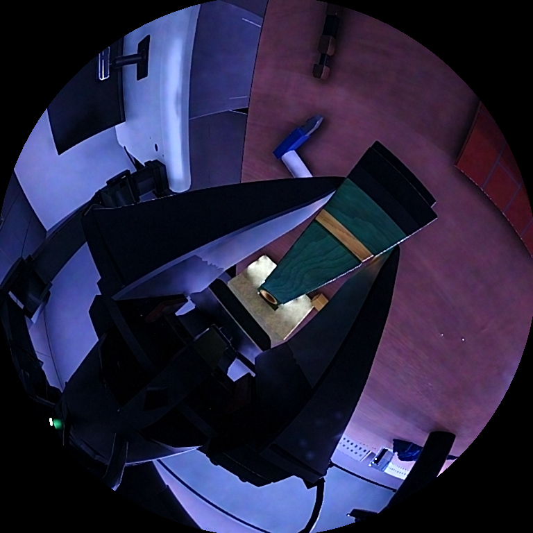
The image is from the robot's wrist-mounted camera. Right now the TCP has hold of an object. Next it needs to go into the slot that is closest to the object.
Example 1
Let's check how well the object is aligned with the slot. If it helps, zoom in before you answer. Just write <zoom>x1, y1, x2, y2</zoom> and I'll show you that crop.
<zoom>200, 190, 330, 320</zoom>
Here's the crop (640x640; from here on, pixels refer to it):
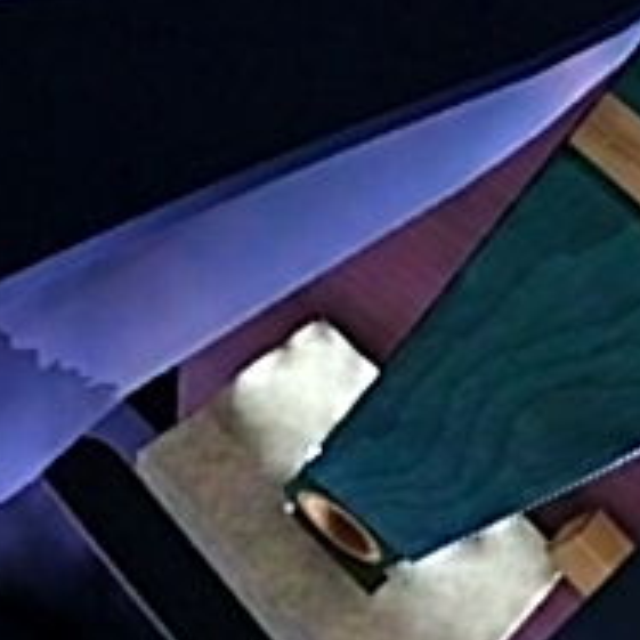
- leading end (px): [332, 528]
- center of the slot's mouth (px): [337, 542]
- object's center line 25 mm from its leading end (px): [360, 506]
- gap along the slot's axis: 7.2 mm
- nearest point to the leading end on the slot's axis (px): [345, 532]
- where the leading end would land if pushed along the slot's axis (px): [324, 539]
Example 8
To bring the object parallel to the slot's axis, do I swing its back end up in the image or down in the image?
up
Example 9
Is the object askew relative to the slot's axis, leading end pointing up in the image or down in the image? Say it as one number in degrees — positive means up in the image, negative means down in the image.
10
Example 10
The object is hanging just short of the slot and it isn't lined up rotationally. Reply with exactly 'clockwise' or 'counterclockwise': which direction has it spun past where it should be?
counterclockwise
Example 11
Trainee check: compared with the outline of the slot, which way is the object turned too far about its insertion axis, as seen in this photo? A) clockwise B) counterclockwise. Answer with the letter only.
B
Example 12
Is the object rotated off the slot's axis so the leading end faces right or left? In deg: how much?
1° right
